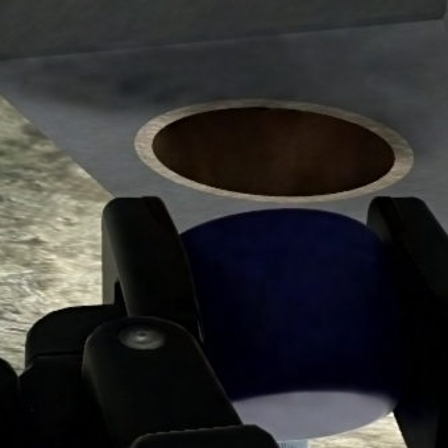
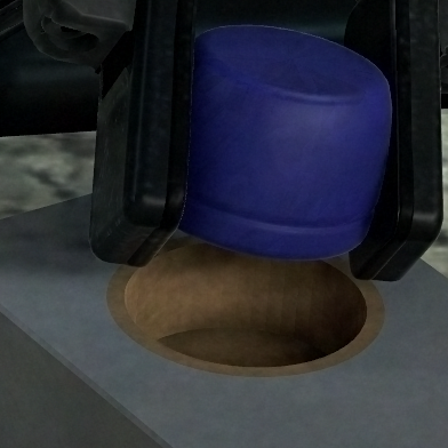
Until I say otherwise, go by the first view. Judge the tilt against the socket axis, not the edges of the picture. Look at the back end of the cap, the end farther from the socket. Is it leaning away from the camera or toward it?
Toward it
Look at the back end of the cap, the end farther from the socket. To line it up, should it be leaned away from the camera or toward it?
Away
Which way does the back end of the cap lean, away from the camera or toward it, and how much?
Toward the camera, 4 degrees.
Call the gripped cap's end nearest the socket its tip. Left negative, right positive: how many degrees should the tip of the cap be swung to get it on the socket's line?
9°
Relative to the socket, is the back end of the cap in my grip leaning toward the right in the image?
Yes
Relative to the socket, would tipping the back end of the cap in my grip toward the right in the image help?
No
